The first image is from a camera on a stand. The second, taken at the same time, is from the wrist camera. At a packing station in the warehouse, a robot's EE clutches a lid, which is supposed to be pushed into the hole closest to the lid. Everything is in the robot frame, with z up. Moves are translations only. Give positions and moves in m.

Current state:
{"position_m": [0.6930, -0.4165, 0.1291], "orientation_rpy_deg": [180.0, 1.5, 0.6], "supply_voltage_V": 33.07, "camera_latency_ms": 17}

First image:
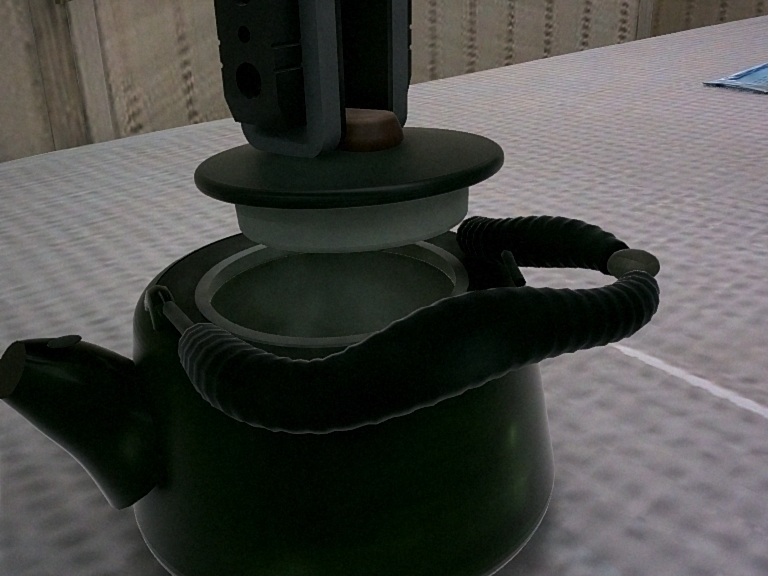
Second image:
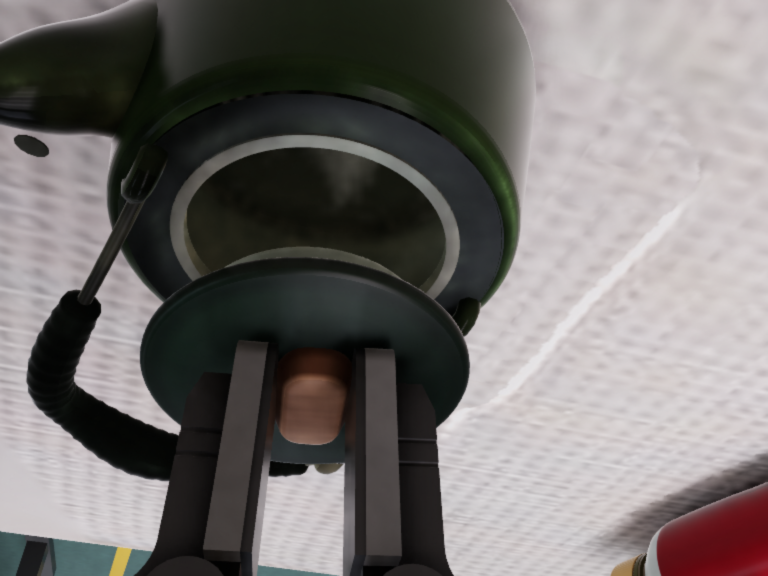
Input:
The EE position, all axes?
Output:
[0.6930, -0.4165, 0.1291]

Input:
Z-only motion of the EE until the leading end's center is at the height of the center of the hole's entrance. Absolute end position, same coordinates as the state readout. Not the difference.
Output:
[0.6930, -0.4165, 0.1140]
